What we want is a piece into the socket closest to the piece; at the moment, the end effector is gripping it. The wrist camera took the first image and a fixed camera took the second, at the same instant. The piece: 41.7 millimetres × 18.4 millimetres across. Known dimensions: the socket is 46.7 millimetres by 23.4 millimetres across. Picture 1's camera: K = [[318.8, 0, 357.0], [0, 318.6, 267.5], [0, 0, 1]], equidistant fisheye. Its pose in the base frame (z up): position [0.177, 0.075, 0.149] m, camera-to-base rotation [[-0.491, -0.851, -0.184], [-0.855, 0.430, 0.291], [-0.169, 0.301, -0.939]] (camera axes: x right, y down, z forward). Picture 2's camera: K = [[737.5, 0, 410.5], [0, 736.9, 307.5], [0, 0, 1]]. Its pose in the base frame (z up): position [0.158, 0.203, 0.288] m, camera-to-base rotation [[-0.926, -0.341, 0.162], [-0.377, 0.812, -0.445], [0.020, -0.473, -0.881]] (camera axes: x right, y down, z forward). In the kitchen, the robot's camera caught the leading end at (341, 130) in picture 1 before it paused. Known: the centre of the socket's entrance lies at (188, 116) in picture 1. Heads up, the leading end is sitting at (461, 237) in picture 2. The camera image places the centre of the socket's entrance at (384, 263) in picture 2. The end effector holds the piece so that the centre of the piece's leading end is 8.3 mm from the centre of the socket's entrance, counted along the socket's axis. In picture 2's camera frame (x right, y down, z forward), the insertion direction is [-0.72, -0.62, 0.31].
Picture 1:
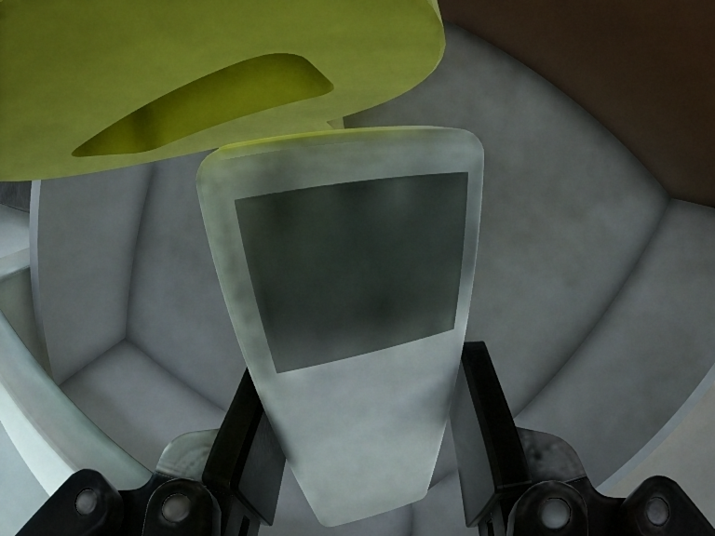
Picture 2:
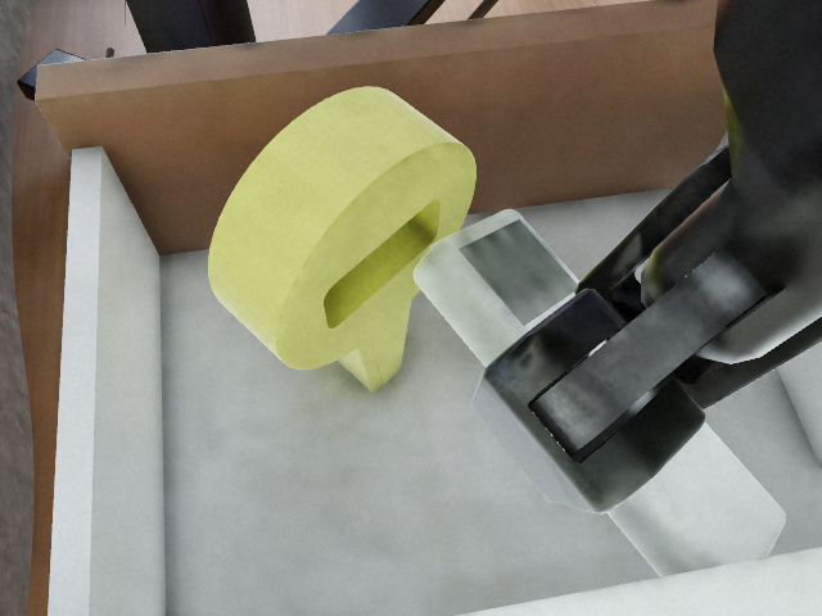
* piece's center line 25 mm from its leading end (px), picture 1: (352, 279)
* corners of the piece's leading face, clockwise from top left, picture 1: (193, 156), (212, 146), (432, 124), (487, 130)
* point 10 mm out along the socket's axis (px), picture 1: (196, 173)
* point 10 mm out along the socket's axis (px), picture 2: (409, 284)
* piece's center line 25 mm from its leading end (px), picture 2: (515, 300)
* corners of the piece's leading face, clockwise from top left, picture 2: (433, 239), (511, 203), (484, 236), (406, 274)
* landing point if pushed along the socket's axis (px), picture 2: (440, 221)
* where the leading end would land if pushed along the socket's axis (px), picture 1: (333, 78)
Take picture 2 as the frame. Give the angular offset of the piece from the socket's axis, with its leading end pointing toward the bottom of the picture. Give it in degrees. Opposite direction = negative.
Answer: -10
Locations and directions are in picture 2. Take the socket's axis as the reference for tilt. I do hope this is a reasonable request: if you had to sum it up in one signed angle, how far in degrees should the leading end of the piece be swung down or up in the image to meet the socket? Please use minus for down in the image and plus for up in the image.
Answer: -10°
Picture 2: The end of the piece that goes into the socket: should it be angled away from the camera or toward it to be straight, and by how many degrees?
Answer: Away from the camera, 6°
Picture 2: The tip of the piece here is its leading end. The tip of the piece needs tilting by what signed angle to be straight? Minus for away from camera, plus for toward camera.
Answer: -6°
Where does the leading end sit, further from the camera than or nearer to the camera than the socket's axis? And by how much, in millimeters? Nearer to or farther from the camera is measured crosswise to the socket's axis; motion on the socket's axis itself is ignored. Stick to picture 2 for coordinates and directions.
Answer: 13.8 mm further
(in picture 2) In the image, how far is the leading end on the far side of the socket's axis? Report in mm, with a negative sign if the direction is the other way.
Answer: 13.8
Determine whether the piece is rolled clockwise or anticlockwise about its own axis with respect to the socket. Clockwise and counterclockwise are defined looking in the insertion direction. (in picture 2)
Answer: clockwise
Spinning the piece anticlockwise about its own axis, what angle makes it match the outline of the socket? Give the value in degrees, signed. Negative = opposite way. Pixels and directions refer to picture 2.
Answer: 26
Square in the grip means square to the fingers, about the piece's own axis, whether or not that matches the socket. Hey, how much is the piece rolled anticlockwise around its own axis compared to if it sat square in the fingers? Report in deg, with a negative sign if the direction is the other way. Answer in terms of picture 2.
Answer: -20
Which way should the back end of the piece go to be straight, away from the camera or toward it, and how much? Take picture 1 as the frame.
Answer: Toward the camera, 12 degrees.
